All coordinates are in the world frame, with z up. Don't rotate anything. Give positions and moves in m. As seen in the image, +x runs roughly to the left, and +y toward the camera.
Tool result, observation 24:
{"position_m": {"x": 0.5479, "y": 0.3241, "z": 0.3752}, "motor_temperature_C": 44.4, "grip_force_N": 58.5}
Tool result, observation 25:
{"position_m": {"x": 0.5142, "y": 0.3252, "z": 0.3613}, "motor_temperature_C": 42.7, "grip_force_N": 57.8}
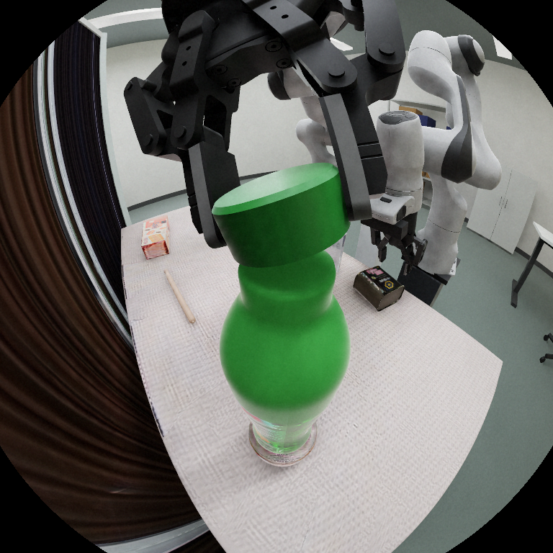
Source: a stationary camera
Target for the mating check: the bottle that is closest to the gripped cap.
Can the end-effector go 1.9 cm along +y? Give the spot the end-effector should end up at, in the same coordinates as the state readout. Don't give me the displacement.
{"x": 0.5142, "y": 0.3442, "z": 0.3613}

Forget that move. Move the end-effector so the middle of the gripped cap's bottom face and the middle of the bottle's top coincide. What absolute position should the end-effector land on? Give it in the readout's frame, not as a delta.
{"x": 0.5150, "y": 0.3281, "z": 0.3512}
